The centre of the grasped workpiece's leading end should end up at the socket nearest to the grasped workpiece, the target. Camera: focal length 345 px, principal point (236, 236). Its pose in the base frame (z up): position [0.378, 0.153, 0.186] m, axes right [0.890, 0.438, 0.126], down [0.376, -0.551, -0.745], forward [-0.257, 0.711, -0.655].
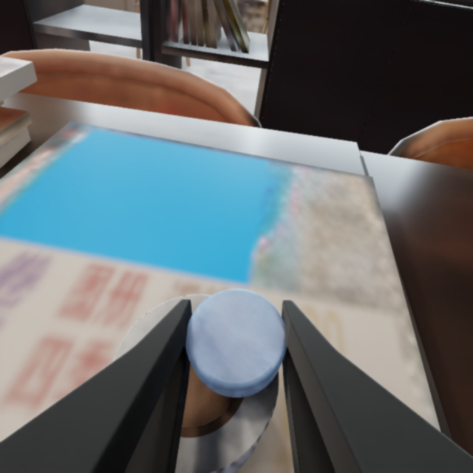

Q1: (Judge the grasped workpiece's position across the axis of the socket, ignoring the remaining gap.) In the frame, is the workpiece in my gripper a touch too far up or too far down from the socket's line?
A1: up
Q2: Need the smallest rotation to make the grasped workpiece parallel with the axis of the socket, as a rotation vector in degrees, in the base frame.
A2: [1, -1, 0]
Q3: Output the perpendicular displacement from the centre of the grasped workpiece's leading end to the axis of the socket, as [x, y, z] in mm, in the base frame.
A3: [-9.9, -12.6, -4.6]
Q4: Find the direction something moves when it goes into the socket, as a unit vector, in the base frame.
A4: [0.00, 0.34, -0.94]
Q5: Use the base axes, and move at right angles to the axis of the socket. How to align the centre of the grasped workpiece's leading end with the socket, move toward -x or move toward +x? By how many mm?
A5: -x, 9.9 mm
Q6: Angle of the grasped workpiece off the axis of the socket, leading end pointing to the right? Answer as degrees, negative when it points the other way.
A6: -1
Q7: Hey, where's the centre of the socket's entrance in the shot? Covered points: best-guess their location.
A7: (193, 374)
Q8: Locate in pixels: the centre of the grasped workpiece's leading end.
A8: (236, 347)
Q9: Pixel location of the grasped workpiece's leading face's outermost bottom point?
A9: (236, 397)
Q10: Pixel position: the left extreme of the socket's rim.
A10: (146, 374)
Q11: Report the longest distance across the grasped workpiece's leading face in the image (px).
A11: 94 px
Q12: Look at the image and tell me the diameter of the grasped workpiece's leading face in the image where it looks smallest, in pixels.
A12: 91 px
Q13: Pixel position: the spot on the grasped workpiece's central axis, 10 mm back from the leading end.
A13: (236, 339)
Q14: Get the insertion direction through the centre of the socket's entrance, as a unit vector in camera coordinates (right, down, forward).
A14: [0.03, 0.51, 0.86]
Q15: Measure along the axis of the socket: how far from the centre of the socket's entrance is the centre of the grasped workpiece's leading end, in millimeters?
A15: Unclear from nearly end-on: roughly 2 to 16 mm. A look from the side would settle it.
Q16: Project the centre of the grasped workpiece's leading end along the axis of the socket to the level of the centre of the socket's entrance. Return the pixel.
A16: (237, 351)
